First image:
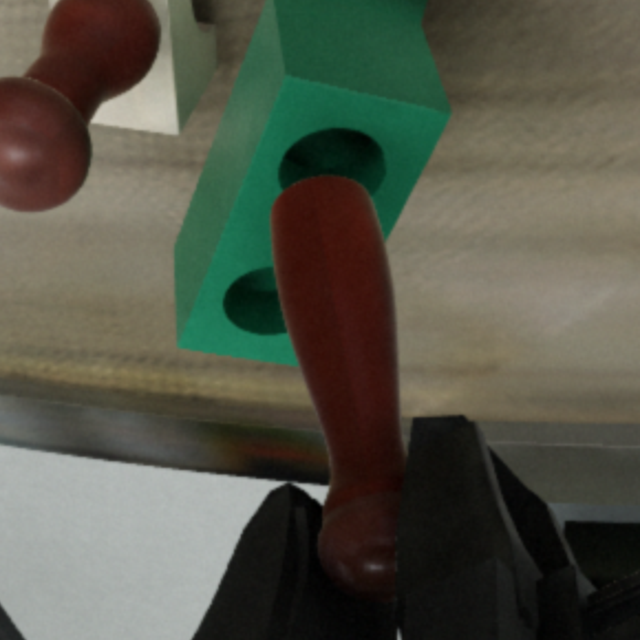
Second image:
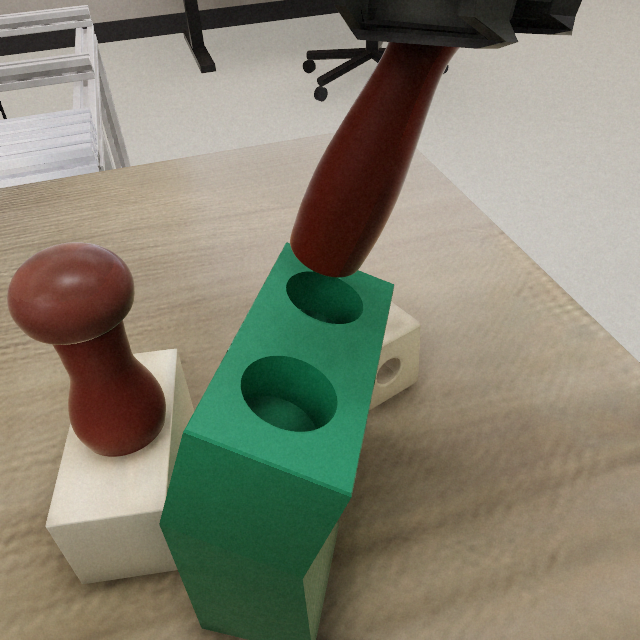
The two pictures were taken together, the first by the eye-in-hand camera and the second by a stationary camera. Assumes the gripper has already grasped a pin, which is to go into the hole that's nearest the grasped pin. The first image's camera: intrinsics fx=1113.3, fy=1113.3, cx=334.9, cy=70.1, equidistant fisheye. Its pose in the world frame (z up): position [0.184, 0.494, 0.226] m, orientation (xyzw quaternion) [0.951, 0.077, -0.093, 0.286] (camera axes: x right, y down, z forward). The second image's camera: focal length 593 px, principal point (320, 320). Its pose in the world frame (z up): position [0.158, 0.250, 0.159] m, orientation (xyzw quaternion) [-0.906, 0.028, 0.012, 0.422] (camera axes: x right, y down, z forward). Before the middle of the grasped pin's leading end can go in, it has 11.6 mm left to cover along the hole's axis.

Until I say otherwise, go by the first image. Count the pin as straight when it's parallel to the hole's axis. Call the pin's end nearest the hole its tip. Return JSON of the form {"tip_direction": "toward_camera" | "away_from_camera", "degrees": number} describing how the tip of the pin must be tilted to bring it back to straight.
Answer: {"tip_direction": "away_from_camera", "degrees": 7}
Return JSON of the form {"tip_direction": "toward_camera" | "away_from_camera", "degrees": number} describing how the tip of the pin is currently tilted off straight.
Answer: {"tip_direction": "toward_camera", "degrees": 7}
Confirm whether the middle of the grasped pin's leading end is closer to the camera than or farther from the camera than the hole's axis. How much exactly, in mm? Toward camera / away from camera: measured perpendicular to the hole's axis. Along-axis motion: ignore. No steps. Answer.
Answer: closer, 2 mm
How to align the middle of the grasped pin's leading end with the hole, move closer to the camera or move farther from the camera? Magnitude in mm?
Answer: farther, 2 mm
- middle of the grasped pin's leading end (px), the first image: (320, 208)
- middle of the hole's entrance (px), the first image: (332, 171)
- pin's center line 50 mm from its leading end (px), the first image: (368, 461)
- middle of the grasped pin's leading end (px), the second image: (325, 252)
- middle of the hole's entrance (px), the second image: (325, 296)
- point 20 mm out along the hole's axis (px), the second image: (352, 229)
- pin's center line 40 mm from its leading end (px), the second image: (396, 98)
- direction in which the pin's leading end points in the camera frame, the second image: [-0.33, 0.65, 0.68]
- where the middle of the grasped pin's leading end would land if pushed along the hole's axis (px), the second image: (310, 290)
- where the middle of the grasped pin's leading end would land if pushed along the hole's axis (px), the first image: (313, 165)
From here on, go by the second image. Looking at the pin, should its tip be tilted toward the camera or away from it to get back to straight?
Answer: toward
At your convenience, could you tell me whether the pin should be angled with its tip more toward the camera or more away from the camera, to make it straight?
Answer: Toward
